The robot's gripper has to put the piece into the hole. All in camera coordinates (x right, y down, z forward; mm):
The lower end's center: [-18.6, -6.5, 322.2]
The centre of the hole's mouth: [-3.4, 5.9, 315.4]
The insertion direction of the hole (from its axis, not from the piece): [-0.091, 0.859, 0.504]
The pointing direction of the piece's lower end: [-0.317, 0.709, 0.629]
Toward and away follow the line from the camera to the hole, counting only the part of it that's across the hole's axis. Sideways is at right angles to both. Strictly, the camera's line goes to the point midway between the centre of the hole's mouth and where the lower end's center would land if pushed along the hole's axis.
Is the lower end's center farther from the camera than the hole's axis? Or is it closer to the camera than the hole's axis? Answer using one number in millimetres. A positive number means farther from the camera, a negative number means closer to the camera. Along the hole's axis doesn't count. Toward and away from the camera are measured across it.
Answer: +11.9
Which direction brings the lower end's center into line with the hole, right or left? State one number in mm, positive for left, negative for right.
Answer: -15.9
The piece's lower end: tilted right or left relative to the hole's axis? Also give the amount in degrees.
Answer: 13.5 deg left
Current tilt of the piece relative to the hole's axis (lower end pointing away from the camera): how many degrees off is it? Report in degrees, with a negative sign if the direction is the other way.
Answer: +10.7
